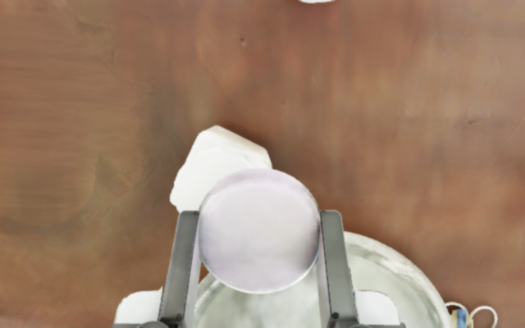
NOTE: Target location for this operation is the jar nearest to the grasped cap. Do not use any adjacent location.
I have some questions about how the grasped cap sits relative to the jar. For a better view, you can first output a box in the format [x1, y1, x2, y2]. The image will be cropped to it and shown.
[110, 38, 400, 328]
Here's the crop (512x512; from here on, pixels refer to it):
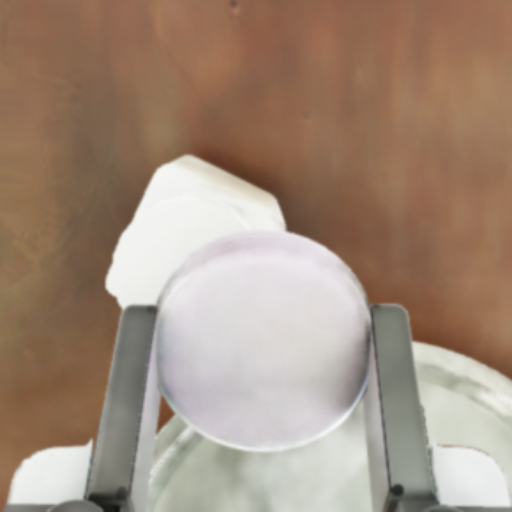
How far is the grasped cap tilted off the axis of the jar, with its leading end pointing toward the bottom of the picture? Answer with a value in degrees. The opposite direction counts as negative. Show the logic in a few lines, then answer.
Leading end at (262,332)
10 mm back along its center line: (263,354)
If it were straight, that would be at (263,347)
The difference has a component of 7.5 px toward the bottom of the picture
At about 5.11 px/mm, that's 7.5 / 5.11 = 1.5 mm
Its back end leans asin(1.5 / 10) = 9° that way, so its leading end points toward the top of the picture
Answer: -9
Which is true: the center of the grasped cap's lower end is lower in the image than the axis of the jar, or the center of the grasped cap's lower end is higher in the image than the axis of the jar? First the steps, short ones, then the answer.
Leading end at (262,332), jar at (186,273)
Gap along the axis ≈ 41.1 mm
Pushed straight on, it lands at (260,288)
Its miss has a component of 15.0 px toward the bottom of the picture
Scale that way ≈ 3.79 px/mm
Offset = 15.0 / 3.79 = 4.0 mm
Answer: Lower
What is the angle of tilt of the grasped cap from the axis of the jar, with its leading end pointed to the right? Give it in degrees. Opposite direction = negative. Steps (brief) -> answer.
Leading end at (262,332)
10 mm back along its center line: (263,354)
If it were straight, that would be at (263,347)
The difference has a component of 0.1 px to the left
At about 5.28 px/mm, that's 0.1 / 5.28 = 0.0 mm
Its back end leans asin(0.0 / 10) = 0° that way
Answer: 0
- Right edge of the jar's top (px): (261,273)
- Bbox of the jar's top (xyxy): [111, 199, 260, 345]
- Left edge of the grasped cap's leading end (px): (152,333)
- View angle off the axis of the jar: 13 degrees
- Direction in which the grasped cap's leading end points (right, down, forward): [-0.02, -0.27, 0.96]
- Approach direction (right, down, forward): [-0.02, -0.13, 0.99]
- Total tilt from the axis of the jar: 8 degrees
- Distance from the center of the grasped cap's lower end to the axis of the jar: 19.5 mm
